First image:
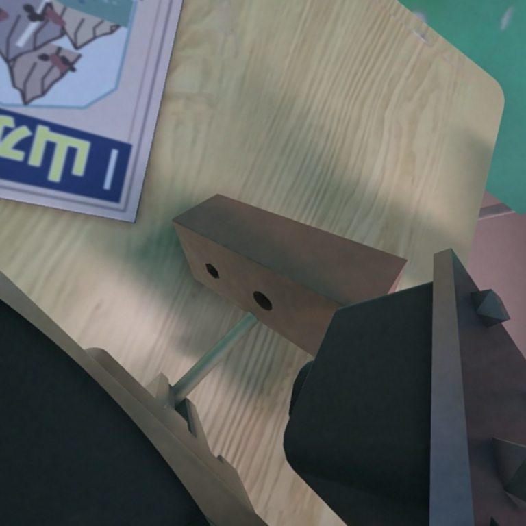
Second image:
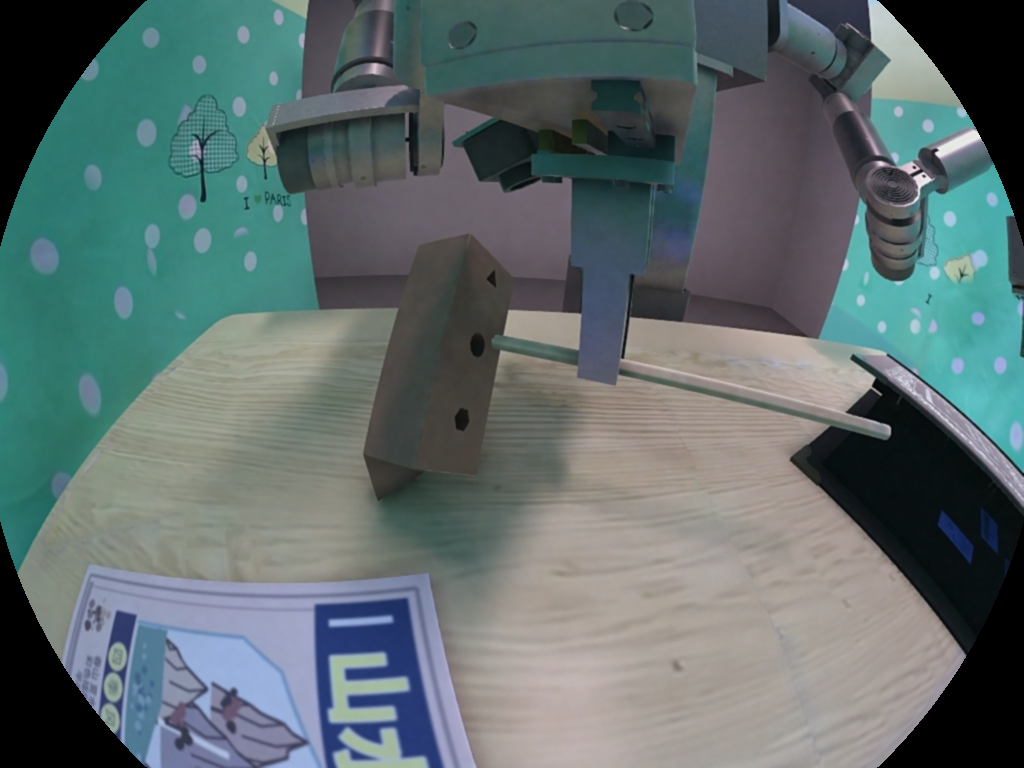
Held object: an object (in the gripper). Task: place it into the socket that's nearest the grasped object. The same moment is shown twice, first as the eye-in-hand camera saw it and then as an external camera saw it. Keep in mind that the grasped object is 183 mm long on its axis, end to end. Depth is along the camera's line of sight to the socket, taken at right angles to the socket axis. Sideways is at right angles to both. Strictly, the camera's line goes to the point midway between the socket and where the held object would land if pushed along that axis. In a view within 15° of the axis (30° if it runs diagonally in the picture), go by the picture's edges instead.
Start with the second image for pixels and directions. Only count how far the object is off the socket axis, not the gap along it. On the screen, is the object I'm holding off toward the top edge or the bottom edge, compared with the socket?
top
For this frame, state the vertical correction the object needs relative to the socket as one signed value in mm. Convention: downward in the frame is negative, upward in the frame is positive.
-2 mm
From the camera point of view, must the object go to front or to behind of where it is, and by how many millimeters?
To front, 1 mm
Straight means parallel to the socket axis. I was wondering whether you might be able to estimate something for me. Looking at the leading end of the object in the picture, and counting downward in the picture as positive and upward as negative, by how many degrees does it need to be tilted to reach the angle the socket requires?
+10°
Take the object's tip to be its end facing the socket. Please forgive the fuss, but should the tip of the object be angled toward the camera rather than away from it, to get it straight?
No
